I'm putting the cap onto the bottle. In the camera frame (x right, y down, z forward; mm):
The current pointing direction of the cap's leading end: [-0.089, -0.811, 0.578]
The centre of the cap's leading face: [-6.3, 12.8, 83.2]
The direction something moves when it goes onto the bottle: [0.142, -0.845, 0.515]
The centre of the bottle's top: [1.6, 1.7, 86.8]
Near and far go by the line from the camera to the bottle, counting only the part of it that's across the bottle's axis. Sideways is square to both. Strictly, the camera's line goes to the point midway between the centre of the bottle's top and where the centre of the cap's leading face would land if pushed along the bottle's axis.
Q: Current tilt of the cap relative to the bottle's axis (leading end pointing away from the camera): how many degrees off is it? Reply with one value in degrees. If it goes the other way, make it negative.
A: 6
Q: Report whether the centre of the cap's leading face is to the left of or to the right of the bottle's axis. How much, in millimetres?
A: Left, 5.9 mm
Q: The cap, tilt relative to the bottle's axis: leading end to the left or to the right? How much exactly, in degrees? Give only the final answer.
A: Left, 13 degrees
